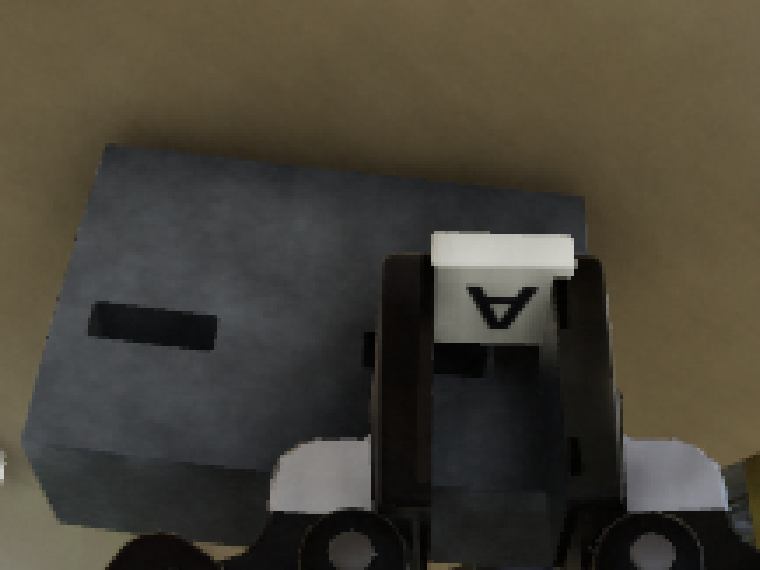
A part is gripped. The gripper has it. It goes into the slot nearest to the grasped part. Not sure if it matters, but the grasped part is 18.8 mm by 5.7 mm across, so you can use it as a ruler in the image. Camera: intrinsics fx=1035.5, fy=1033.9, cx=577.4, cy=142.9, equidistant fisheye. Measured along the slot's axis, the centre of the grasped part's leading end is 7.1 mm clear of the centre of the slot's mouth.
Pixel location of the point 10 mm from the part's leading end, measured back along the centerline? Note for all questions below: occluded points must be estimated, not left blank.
[499, 288]

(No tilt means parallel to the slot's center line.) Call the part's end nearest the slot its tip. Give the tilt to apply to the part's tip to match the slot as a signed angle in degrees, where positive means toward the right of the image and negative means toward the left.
-6°

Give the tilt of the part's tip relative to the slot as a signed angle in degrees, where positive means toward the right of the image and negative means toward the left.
+6°

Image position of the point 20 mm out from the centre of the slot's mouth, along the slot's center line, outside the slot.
[444, 275]

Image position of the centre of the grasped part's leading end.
[496, 329]

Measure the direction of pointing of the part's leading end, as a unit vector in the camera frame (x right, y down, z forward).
[-0.11, 0.70, 0.71]

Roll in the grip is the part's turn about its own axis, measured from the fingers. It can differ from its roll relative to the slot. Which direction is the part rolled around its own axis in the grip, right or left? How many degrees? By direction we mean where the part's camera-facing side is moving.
0°

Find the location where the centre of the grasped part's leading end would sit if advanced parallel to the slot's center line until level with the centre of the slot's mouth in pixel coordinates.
[488, 355]

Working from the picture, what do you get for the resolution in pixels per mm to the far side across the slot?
5.7

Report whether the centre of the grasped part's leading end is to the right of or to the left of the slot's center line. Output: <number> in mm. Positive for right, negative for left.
8.8

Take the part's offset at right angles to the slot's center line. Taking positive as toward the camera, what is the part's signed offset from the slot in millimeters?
-2.7 mm

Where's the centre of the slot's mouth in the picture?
[427, 355]

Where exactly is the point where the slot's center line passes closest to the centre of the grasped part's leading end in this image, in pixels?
[432, 329]

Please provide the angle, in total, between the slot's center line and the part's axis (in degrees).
7

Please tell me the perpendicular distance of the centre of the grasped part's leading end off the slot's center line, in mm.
9.2
